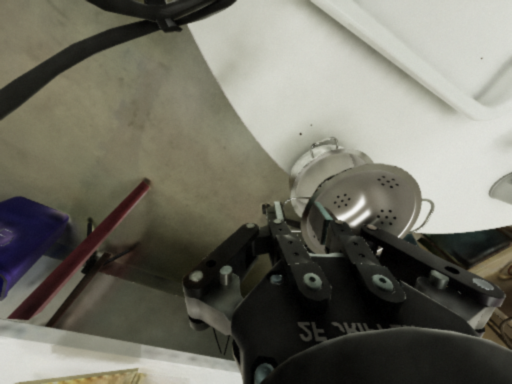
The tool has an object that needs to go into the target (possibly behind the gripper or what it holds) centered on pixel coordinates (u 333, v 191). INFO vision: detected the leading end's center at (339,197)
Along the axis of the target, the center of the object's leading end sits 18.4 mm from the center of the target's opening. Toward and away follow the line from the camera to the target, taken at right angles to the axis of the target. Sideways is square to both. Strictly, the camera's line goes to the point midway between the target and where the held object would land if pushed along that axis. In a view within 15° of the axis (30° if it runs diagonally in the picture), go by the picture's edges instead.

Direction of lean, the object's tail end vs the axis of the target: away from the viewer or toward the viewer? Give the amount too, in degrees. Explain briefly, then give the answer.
If it were straight, the object would be seen about 43° from end-on
It's seen about 37° from end-on
Its tail end leans 43 - 37 = 6° toward the viewer, so its leading end points away from the viewer
=> 6° toward
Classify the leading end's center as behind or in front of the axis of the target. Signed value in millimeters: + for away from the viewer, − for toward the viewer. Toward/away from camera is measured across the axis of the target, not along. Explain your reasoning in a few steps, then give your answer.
Leading end at (339,197), target at (333,191)
Gap along the axis ≈ 18.4 mm
Pushed straight in, it lands at (331,189)
Its miss has a component of 2.8 px toward the viewer
Scale that way ≈ 0.68 px/mm
Offset = 2.8 / 0.68 = 4.1 mm
=> -4.1
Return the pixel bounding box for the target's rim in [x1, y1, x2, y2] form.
[295, 153, 372, 221]
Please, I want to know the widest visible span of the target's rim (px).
83
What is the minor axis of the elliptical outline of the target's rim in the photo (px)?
61
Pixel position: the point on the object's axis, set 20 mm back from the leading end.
(348,207)
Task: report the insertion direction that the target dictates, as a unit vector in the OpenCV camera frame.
[-0.08, -0.51, 0.86]
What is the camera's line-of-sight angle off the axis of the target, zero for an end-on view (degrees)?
41
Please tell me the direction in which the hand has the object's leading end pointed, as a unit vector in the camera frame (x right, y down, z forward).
[-0.01, -0.44, 0.90]
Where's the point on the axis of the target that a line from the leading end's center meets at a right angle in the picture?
(341,199)
